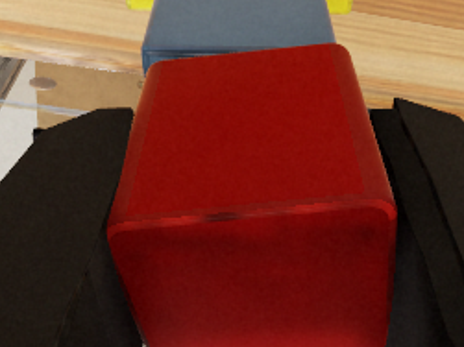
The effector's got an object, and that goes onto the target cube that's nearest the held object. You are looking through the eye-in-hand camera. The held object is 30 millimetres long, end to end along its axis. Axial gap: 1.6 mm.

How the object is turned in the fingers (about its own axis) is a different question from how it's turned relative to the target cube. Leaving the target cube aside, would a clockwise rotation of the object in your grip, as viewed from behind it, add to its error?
No

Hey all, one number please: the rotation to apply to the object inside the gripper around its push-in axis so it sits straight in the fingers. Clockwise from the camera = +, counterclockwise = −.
5°

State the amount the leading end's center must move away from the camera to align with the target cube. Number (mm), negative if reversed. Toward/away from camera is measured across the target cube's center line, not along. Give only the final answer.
+0.7

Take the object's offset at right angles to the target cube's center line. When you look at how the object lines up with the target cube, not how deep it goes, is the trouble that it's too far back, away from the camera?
No

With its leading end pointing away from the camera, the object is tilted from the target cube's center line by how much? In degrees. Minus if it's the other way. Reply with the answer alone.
+4

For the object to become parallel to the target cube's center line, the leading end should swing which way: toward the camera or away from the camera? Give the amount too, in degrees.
4 degrees toward

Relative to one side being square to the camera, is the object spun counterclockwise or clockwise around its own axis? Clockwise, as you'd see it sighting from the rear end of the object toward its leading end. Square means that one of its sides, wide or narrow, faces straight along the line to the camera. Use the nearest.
Counterclockwise

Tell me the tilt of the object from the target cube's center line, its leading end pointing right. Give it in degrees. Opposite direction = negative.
0

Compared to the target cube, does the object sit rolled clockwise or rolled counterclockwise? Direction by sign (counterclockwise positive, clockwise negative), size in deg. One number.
+8

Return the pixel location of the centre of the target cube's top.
(239,124)

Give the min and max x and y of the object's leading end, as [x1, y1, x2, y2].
[142, 38, 353, 201]

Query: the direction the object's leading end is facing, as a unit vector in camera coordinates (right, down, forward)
[-0.03, -0.54, 0.84]

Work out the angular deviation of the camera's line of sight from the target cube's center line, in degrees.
43

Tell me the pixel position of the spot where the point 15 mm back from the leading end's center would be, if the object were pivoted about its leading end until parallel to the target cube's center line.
(258,205)

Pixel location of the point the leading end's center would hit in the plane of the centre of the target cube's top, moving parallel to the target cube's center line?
(256,120)
